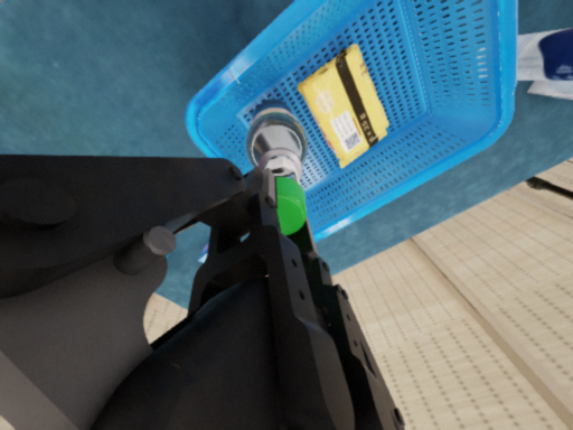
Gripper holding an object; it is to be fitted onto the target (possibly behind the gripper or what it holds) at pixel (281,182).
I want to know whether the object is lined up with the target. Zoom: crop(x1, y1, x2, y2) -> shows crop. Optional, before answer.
crop(220, 140, 340, 260)
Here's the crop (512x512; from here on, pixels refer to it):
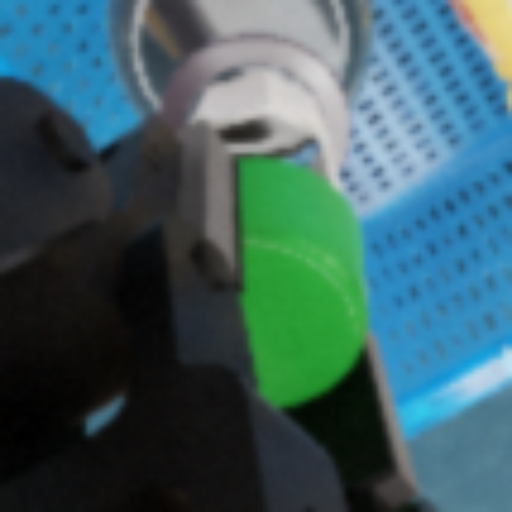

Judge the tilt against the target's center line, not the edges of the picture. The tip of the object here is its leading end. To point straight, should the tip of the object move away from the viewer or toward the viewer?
away

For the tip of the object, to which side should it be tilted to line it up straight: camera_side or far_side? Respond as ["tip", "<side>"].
["tip", "far_side"]

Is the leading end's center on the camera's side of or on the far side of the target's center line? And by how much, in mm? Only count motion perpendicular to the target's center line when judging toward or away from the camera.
far side, 5.1 mm

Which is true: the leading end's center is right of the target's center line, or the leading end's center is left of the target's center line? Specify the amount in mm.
left, 1.8 mm
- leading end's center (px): [259, 250]
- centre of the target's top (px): [262, 182]
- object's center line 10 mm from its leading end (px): [255, 290]
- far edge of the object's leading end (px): [270, 330]
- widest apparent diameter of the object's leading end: 207 px
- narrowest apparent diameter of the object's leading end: 172 px
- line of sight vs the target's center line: 25°
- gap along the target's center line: 12.0 mm
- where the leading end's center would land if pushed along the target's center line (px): [254, 213]
